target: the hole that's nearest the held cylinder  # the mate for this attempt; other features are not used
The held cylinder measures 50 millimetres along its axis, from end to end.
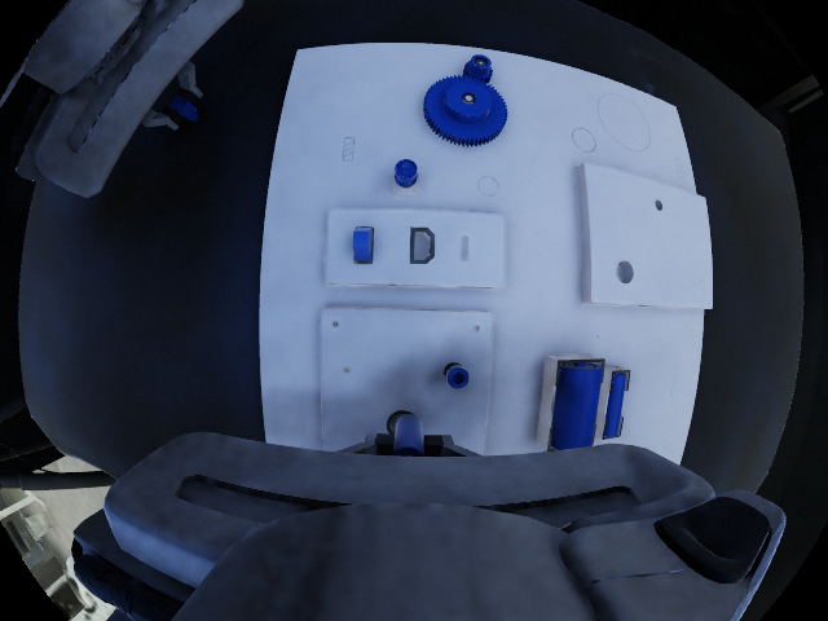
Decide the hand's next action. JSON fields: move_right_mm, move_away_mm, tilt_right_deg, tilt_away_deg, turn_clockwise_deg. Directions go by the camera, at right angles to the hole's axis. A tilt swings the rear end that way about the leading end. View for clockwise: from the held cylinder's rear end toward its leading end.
{"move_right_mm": -3.7, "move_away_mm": 3.8, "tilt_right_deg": 0, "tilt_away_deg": 1, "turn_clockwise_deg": 0}
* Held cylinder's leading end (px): [408, 425]
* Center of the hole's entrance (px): [403, 425]
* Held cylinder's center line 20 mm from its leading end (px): [408, 437]
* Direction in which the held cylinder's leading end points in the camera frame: [-0.01, -0.01, 1.00]
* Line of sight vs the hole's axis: 22°
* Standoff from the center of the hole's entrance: 8.2 mm
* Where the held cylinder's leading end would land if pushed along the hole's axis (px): [408, 420]
